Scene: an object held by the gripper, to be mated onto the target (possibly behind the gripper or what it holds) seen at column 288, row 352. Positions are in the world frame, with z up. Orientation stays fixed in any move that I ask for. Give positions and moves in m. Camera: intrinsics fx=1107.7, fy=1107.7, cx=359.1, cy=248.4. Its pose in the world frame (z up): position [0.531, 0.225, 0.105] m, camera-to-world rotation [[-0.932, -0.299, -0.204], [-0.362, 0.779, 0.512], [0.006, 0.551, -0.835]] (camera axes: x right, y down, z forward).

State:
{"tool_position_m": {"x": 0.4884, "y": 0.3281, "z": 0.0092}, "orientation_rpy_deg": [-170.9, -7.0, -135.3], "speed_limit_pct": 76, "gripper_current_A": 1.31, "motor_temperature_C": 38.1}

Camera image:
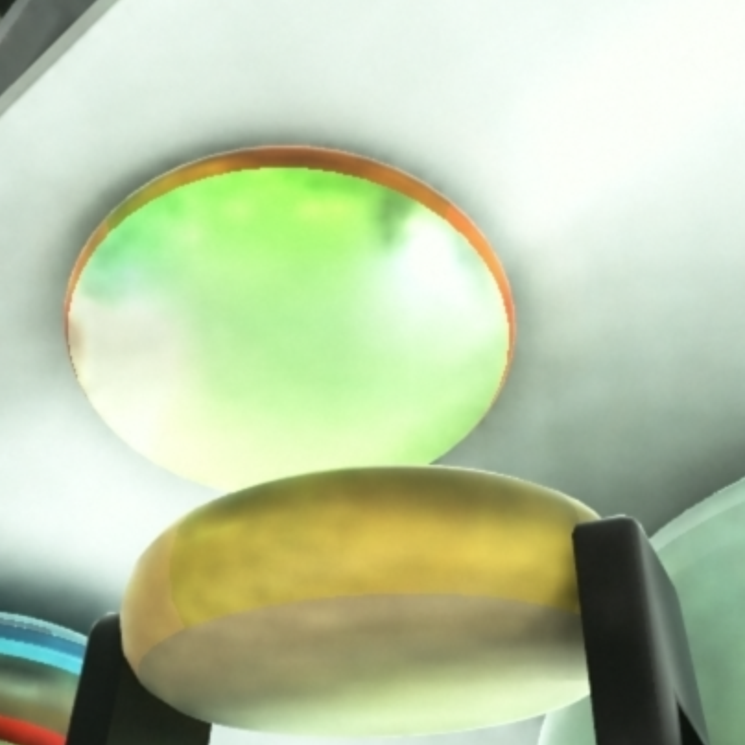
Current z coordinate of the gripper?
0.0092
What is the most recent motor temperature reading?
38.1 C
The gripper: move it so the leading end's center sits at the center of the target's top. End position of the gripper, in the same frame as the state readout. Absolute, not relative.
{"x": 0.5010, "y": 0.3331, "z": -0.0305}
